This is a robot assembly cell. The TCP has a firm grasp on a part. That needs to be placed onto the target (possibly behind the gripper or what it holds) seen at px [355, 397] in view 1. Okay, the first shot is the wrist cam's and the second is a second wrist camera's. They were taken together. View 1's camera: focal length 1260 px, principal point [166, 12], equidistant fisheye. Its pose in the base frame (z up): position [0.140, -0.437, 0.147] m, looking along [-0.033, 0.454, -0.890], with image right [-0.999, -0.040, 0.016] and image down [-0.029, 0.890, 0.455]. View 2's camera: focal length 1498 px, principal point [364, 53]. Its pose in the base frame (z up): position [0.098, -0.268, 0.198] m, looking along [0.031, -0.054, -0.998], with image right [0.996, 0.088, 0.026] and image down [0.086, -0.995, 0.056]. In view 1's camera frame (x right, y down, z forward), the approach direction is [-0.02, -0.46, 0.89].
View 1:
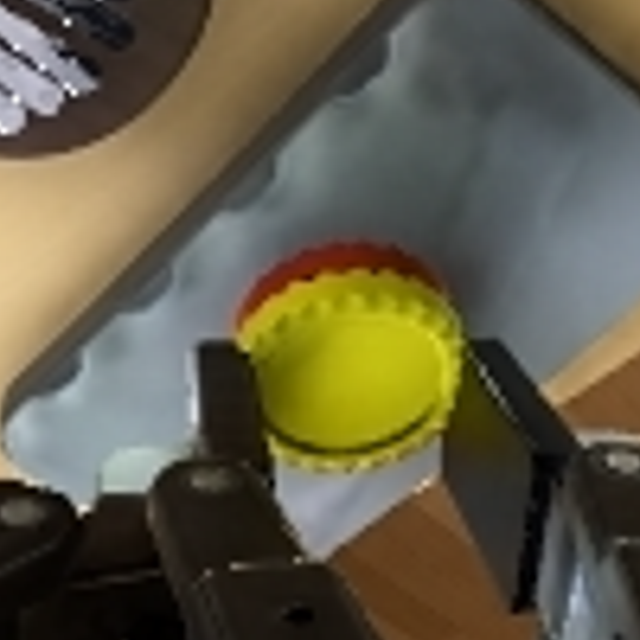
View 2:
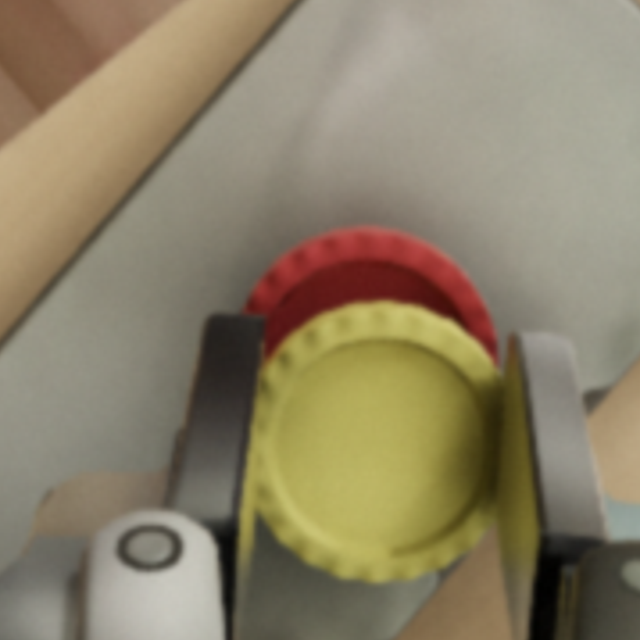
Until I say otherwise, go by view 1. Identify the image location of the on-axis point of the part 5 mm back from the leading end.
[351, 384]
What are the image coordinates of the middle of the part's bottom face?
[346, 359]
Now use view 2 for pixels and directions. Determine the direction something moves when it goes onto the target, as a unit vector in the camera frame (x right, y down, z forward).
[-0.03, -0.06, 1.00]
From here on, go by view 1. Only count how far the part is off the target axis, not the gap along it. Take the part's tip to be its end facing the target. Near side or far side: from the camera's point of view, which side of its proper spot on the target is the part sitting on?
Near side
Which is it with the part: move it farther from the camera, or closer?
Move it farther from the camera, 7.9 mm.
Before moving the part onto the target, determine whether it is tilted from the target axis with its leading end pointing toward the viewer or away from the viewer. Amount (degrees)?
0°
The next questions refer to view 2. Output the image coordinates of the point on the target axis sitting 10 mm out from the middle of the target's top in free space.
[368, 391]
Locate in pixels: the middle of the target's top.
[365, 367]
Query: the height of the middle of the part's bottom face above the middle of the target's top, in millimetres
0.3 mm
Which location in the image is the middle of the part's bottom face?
[379, 432]
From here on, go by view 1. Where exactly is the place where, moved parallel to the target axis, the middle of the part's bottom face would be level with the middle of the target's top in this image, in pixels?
[346, 358]
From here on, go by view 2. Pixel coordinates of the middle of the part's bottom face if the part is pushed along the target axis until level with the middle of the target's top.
[379, 431]
